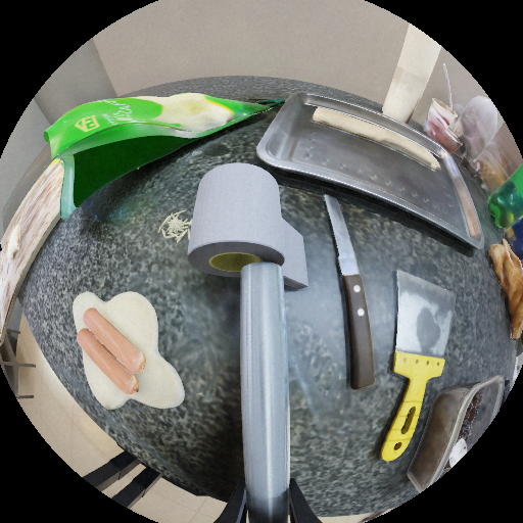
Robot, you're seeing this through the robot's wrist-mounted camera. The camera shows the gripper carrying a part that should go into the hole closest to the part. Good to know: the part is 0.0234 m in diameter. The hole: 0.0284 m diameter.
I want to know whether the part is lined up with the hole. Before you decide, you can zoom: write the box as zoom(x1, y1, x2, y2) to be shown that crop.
zoom(130, 230, 390, 490)
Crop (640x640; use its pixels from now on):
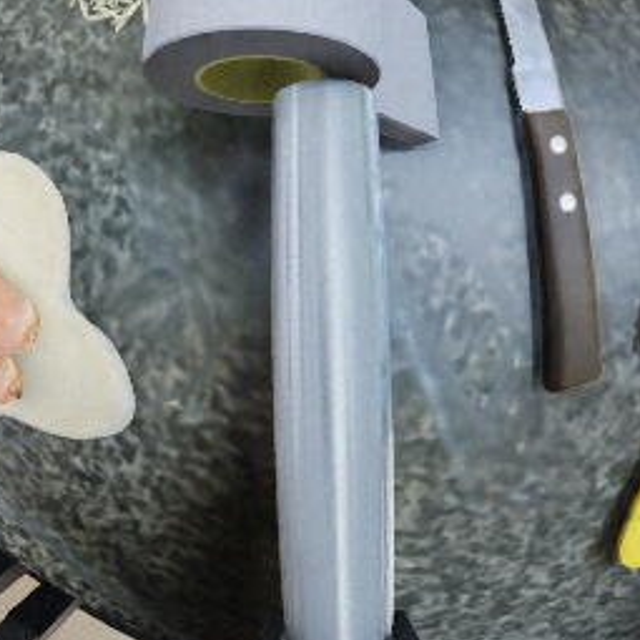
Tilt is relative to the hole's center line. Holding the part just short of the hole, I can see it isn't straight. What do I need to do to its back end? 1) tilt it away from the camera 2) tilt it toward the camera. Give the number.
1
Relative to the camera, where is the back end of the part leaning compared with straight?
Toward the camera
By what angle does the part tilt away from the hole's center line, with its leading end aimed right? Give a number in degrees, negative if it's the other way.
1
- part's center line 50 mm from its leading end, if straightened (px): (331, 324)
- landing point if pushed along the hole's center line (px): (324, 81)
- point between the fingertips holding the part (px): (338, 621)
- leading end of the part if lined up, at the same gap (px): (260, 101)
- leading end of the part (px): (324, 100)
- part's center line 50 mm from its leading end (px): (330, 326)
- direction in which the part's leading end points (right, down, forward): [-0.02, -0.90, 0.44]
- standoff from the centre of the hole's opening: 4.7 mm
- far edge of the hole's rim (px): (264, 101)
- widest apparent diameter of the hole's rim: 122 px
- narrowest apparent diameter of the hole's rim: 43 px
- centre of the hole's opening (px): (261, 82)
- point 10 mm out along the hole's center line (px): (260, 123)
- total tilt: 5 degrees
